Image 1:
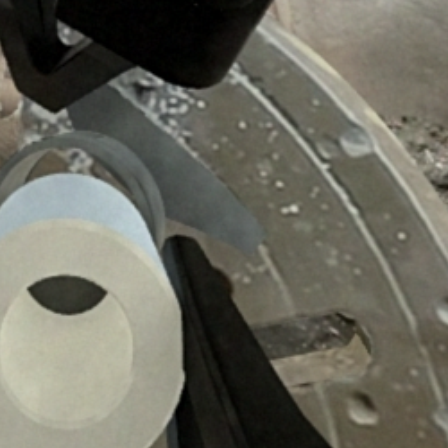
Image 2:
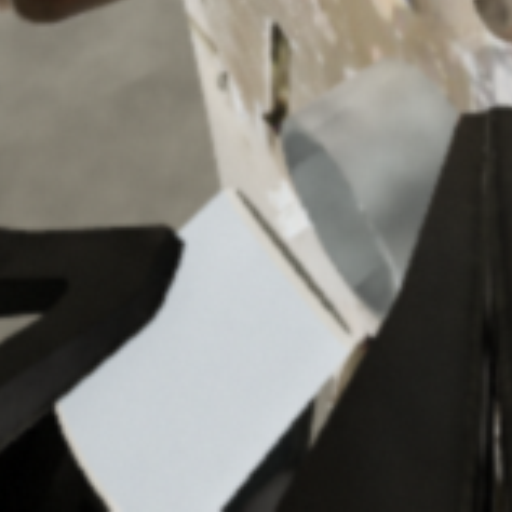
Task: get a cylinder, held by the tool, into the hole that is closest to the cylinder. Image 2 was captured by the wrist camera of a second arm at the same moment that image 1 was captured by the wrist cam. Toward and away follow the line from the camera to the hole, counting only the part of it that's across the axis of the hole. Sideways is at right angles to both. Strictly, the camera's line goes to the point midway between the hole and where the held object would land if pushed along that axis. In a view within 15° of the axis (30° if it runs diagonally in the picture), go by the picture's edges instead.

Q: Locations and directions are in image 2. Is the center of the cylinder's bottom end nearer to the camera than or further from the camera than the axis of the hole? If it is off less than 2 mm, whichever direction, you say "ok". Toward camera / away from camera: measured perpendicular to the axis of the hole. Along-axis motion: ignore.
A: further
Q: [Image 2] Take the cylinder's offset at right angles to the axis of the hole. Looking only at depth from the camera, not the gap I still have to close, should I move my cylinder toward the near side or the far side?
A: Toward the near side.
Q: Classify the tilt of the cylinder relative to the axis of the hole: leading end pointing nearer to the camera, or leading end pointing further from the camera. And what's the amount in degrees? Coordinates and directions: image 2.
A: 11.4° nearer
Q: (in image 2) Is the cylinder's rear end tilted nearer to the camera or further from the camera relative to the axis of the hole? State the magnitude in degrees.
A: 11.4° further
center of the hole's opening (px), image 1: x=63, y=230
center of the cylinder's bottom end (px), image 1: x=68, y=260
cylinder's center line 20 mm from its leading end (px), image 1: x=66, y=308
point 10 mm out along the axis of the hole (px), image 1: x=50, y=242
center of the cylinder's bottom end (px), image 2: x=292, y=258
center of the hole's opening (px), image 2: x=334, y=218
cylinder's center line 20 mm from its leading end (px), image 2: x=192, y=365
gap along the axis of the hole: 8 mm
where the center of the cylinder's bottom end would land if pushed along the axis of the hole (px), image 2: x=332, y=228
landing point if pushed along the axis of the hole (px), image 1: x=77, y=250
